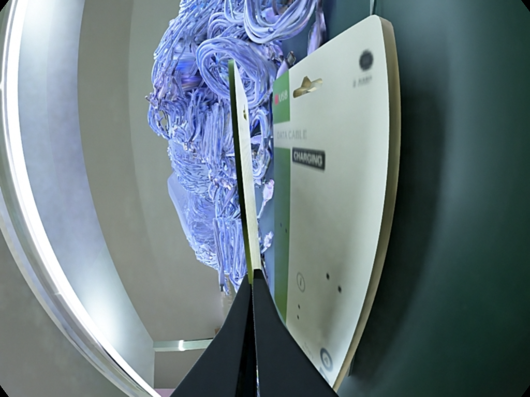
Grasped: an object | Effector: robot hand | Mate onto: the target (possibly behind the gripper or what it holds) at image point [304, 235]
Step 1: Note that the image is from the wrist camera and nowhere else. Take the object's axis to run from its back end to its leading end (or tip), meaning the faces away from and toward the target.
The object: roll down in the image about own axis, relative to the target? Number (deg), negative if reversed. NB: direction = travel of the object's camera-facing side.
-0.9

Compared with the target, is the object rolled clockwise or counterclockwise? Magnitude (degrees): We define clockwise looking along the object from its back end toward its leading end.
0.9° counterclockwise

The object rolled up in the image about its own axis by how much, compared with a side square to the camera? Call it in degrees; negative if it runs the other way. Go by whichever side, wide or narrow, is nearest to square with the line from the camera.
-25.9

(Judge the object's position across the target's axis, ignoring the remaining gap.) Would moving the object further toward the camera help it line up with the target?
Yes

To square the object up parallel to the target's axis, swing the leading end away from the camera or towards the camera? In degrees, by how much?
13.3° away

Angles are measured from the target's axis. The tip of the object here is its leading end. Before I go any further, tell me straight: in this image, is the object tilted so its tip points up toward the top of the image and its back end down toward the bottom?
No

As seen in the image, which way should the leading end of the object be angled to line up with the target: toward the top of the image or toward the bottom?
top

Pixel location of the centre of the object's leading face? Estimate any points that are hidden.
(256, 241)

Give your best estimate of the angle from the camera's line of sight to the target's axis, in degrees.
66.9

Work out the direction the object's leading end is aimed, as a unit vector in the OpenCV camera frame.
[1.00, -0.08, 0.01]

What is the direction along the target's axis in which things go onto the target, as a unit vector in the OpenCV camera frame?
[0.97, -0.09, 0.25]

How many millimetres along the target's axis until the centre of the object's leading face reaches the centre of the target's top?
19.7 mm

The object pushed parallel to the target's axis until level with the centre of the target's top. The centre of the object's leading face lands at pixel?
(286, 237)
